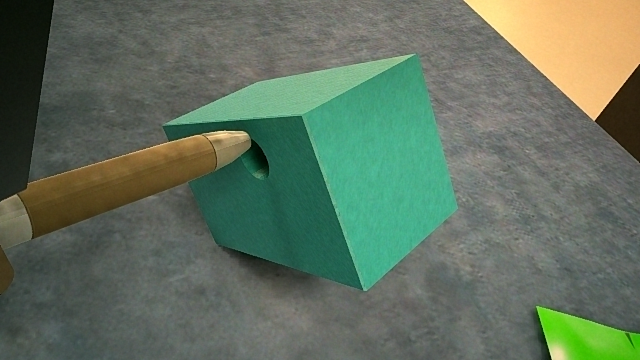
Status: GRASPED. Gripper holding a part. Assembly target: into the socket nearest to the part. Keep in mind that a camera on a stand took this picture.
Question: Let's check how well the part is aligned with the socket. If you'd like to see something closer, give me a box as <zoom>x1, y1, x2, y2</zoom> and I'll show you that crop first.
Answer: <zoom>100, 70, 290, 260</zoom>
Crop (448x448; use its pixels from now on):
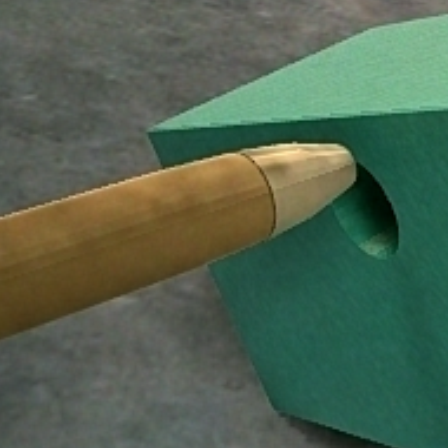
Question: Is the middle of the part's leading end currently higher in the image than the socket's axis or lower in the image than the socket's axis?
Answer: Higher
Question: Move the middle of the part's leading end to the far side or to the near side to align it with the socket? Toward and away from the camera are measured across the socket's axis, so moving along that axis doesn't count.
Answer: Far side
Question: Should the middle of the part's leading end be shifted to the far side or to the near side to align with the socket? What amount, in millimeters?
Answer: Far side, 7.3 mm
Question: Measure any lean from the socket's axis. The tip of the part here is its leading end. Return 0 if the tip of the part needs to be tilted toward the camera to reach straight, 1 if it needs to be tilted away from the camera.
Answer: 0
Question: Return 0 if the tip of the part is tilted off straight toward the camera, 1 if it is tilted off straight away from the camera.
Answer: 1
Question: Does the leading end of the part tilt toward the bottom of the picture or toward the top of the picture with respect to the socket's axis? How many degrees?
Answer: Down, 7 degrees
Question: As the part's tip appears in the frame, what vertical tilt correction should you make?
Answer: Tip tilted up
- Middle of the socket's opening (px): (361, 208)
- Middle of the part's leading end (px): (345, 165)
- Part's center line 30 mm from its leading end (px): (100, 245)
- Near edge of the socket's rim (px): (386, 195)
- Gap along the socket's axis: 3.1 mm
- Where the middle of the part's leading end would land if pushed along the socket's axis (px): (366, 153)
